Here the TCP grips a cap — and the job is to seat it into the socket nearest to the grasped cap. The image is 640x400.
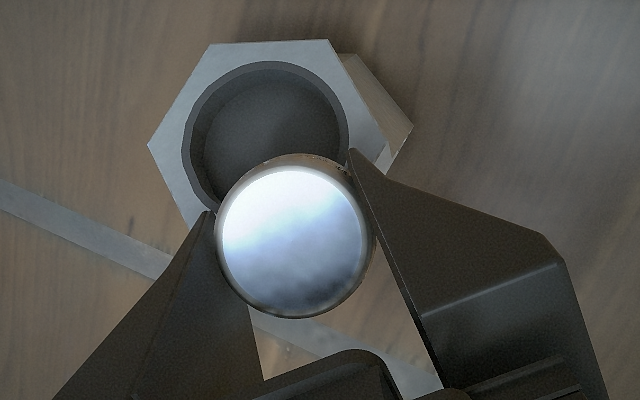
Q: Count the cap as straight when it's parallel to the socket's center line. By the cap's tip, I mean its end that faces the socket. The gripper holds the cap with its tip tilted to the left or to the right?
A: The tip is tilted to the left.
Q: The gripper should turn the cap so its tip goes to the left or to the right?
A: So the tip goes to the right.
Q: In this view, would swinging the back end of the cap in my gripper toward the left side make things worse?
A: No
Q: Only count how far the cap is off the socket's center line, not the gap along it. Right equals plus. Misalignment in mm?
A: 13.6 mm
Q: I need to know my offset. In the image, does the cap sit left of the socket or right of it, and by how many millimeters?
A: Right of it, 13.6 mm
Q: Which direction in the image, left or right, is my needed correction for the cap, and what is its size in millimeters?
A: Left, 13.6 mm
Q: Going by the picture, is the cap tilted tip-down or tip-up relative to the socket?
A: tip-up
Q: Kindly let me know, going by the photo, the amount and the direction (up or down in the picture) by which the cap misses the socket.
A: Down, 27.7 mm
